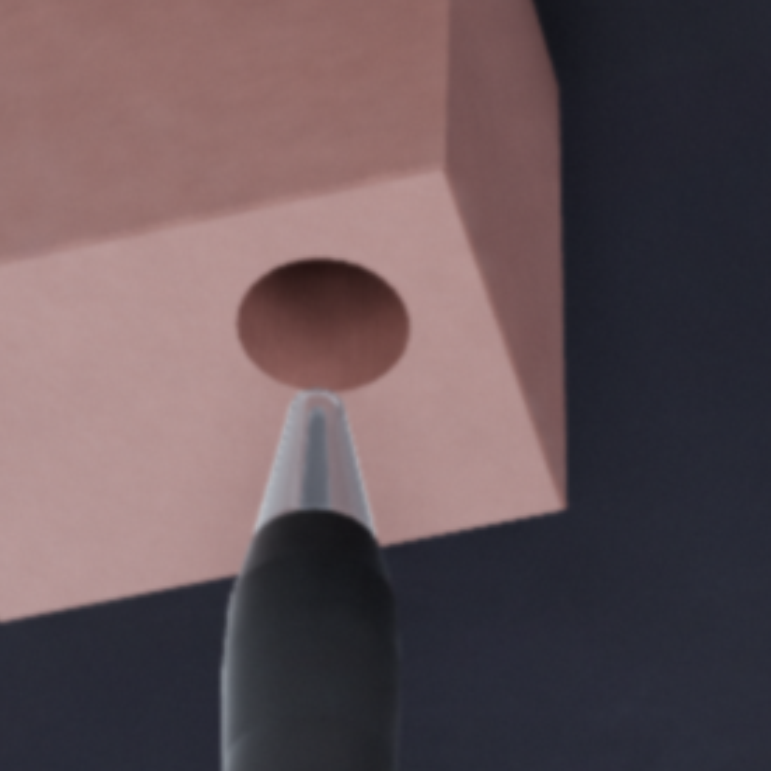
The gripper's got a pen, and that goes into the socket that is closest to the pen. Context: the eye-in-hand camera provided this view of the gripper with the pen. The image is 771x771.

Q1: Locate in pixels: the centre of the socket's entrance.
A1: (323, 326)

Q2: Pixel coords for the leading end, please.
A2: (317, 405)

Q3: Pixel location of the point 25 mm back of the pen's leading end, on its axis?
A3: (312, 687)

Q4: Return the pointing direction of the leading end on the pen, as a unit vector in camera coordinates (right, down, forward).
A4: [-0.05, -0.68, 0.73]

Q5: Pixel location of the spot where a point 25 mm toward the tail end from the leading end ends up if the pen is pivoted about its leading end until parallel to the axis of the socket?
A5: (299, 679)

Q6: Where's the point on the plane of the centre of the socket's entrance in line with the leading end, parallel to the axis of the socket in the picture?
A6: (326, 266)

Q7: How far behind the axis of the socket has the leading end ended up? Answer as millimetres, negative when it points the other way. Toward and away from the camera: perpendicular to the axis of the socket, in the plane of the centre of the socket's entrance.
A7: -5.3

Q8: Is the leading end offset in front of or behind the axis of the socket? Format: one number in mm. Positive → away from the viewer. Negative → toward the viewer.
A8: -5.3

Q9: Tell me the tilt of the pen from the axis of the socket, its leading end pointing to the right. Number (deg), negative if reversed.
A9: -1.8

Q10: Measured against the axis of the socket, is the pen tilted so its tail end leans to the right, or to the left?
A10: Right

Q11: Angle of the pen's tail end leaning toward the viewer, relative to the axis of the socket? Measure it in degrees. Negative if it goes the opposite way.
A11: -1.3
